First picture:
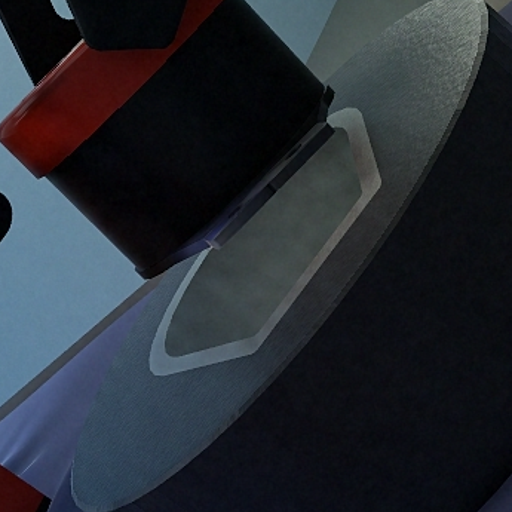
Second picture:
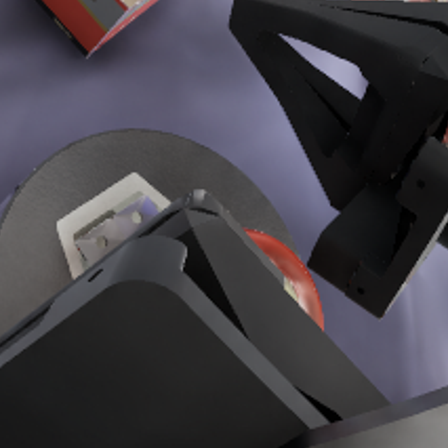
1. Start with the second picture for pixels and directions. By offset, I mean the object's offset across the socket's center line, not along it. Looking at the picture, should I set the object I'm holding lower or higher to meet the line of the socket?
higher

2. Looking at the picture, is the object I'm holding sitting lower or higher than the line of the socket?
lower

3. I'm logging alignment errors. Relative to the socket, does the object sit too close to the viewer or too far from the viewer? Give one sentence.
It sits too close to the viewer.

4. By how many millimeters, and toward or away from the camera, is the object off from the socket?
6.2 mm toward the camera.

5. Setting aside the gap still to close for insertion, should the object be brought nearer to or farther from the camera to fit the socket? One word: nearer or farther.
farther

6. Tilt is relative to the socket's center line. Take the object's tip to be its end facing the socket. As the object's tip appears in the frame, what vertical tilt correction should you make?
Tip tilted down

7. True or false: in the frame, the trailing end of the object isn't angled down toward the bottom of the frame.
False

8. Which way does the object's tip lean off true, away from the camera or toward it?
Away

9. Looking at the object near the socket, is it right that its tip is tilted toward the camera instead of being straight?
No
